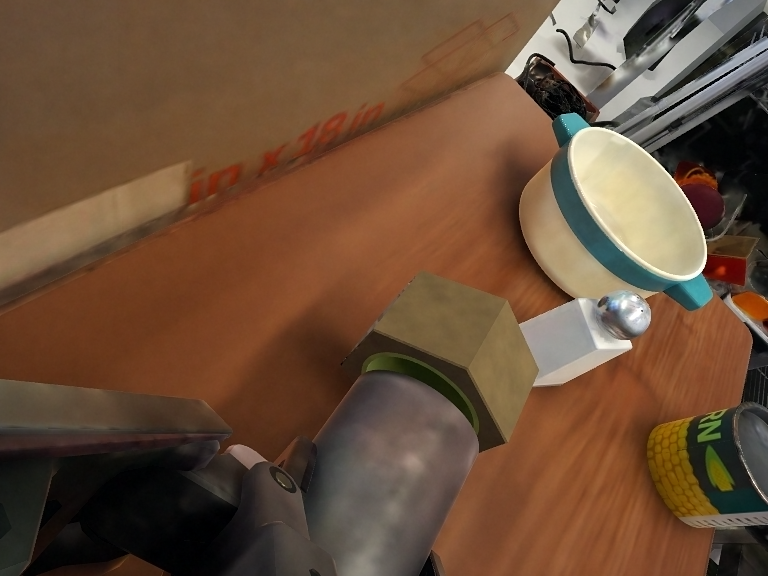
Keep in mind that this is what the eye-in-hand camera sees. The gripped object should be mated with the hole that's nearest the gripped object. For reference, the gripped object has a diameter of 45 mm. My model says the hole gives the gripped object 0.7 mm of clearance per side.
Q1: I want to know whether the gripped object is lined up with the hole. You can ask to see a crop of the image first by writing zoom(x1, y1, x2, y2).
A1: zoom(250, 176, 650, 576)
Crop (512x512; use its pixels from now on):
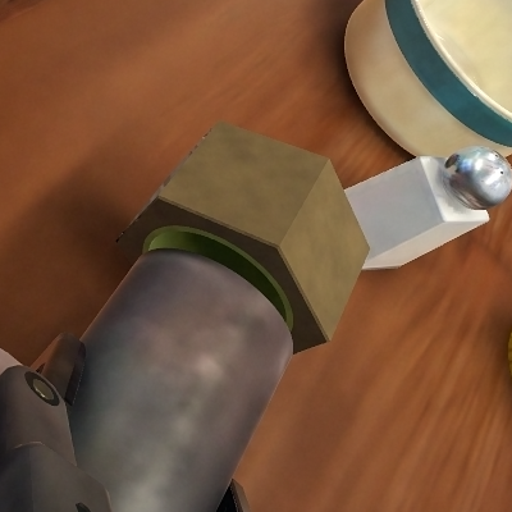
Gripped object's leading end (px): (209, 312)
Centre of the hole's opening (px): (213, 288)
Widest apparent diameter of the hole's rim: 158 px
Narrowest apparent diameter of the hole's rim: 79 px
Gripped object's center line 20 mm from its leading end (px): (169, 378)
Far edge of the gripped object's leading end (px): (188, 344)
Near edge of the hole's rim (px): (236, 251)
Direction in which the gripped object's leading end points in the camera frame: [0.51, -0.59, 0.62]
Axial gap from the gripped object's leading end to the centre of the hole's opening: 18.4 mm
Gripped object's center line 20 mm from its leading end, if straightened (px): (169, 378)
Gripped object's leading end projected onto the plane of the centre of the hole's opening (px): (241, 260)
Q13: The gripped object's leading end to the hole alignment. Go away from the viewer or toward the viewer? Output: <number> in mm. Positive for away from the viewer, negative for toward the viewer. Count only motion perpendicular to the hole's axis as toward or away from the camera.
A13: 21.1
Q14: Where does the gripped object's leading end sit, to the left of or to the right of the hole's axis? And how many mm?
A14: 2.4 mm right
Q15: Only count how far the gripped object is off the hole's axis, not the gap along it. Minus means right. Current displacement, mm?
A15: -2.4 mm
